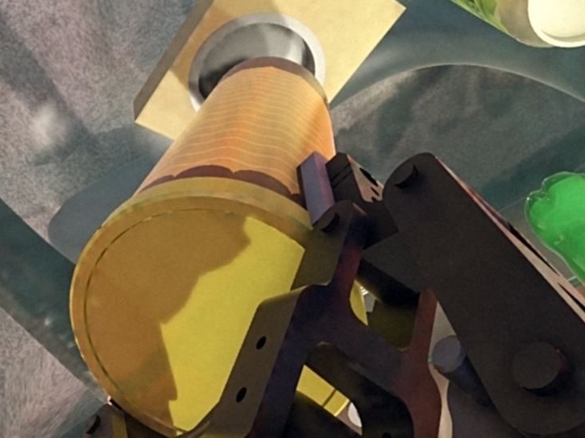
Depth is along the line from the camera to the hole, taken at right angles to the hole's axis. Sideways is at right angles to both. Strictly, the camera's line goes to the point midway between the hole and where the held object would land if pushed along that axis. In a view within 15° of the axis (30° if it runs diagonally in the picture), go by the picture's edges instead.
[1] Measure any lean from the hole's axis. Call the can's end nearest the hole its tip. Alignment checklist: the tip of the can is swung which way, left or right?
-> right
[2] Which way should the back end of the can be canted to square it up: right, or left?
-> It should be canted right.
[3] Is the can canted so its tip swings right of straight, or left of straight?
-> Right
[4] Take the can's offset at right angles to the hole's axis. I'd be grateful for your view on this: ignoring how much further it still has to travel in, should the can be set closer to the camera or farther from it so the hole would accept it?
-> closer
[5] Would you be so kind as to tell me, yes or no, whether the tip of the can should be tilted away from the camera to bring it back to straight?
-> No
